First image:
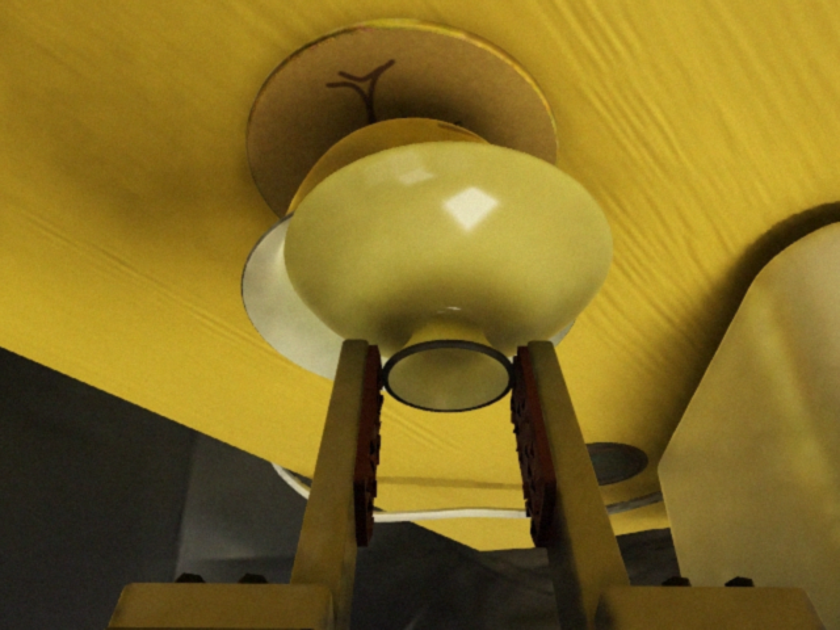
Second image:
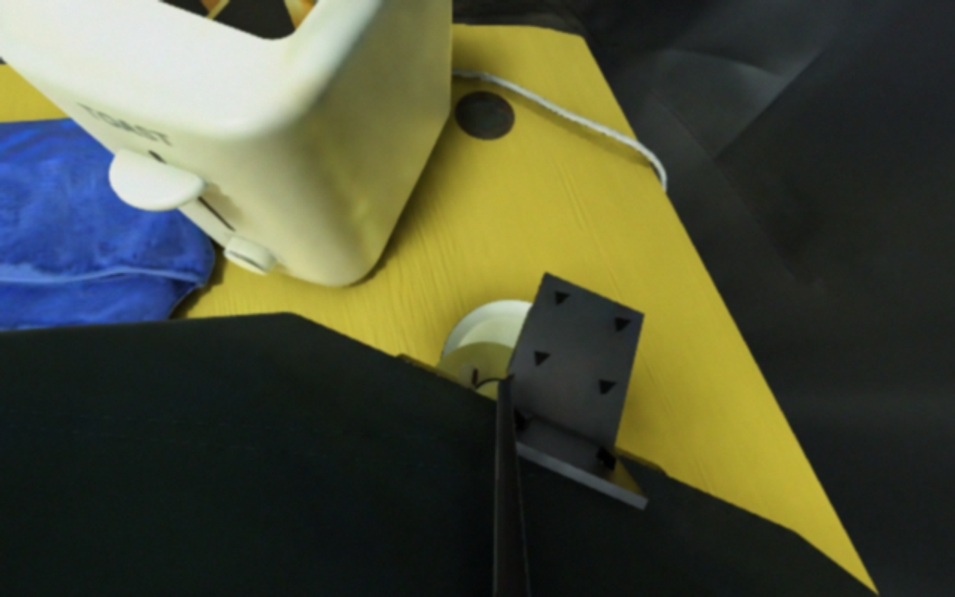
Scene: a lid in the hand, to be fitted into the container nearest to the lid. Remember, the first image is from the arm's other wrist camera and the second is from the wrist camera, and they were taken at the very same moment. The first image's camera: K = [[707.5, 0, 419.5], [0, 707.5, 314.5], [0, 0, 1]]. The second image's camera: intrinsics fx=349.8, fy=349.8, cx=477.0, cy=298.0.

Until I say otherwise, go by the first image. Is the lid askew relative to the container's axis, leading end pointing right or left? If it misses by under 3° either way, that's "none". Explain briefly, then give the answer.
Leading end at (447, 265)
30 mm back along its center line: (448, 376)
If it were straight, that would be at (449, 376)
The difference has a component of 0.8 px left
At about 4.83 px/mm, that's 0.8 / 4.83 = 0.2 mm
Its tail end leans asin(0.2 / 30) = 0° that way
So: none
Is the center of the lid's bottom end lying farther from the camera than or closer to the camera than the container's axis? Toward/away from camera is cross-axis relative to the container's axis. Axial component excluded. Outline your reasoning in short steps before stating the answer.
The first image: leading end at (447, 265), container at (411, 308)
The second image: leading end at (486, 408), container at (514, 371)
Let g be the gap along the axis, d the offset away from the first image's camera, and s the offset to the right in the first image
s ≈ 8.7 mm
In the first image it looks -10.2 mm out along the axis: 0.8 g + 0.6 d - 0.02 s = -10.2
In the second image it looks 11.1 mm across the axis (down is positive): -0.66 d - 0.75 s = 11.1
Solving: g = 7.5 mm, d = -26.7 mm
So: Closer
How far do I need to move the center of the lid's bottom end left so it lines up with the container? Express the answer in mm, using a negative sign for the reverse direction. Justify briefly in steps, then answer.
Leading end at (447, 265), container at (411, 308)
Gap along the axis ≈ 7.3 mm
Pushed straight in, it lands at (446, 242)
Its miss has a component of 34.4 px right
Scale that way ≈ 3.94 px/mm
Offset = 34.4 / 3.94 = 8.7 mm
So: 8.7
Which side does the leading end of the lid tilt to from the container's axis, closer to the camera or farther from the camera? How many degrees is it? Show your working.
Leading end at (447, 265)
30 mm back along its center line: (448, 376)
If it were straight, that would be at (449, 376)
The difference has a component of 0.3 px farther from the camera
At about 2.51 px/mm, that's 0.3 / 2.51 = 0.1 mm
Its tail end leans asin(0.1 / 30) = 0° that way
So: 0°
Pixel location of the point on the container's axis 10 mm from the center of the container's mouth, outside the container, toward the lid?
(411, 339)
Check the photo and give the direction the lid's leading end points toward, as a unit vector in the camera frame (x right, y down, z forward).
[0.01, -0.81, 0.59]
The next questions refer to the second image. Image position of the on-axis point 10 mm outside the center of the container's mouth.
(518, 369)
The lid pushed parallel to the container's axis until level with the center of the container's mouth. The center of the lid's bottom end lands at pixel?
(485, 408)
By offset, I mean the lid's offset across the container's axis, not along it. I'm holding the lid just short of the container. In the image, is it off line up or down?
down
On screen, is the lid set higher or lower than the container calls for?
lower
